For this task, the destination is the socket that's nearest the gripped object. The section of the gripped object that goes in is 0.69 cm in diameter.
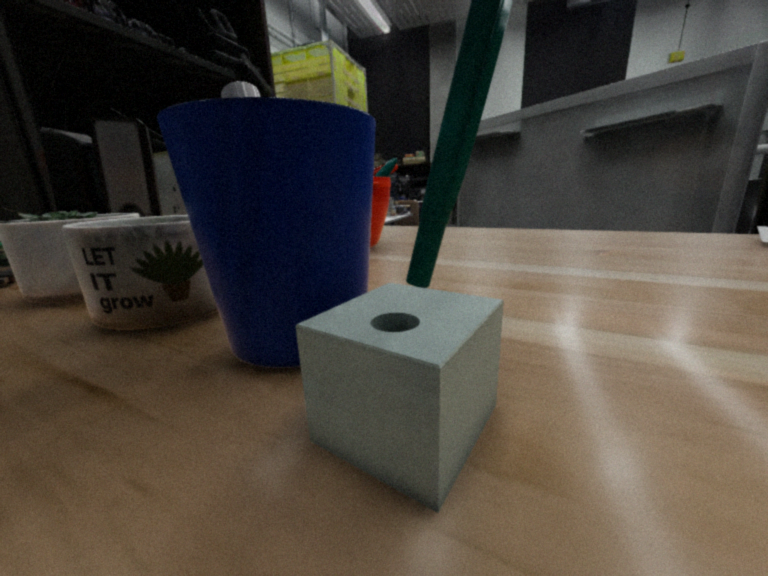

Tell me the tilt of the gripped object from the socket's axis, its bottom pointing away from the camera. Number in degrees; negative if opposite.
-6
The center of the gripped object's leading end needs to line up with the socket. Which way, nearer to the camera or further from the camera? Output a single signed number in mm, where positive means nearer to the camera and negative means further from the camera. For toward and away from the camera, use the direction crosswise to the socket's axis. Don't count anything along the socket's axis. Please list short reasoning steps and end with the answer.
Bottom at [417, 285], socket at [395, 321]
Gap along the axis ≈ 8.7 mm
Pushed straight in, it lands at [417, 317]
Its miss has a component of 3.5 px further from the camera
Scale that way ≈ 1.53 px/mm
Offset = 3.5 / 1.53 = 2.3 mm
Answer: 2.3
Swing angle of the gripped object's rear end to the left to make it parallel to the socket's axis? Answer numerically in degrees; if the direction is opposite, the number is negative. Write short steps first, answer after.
Bottom at [417, 285]
50 mm back along its center line: [474, 65]
If it were straight, that would be at [415, 50]
The difference has a component of 62.5 px to the right
At about 4.82 px/mm, that's 62.5 / 4.82 = 13.0 mm
Its rear end leans asin(13.0 / 50) = 15° that way, so its bottom points to the left
Answer: 15
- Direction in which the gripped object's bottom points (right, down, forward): [-0.23, 0.95, 0.21]
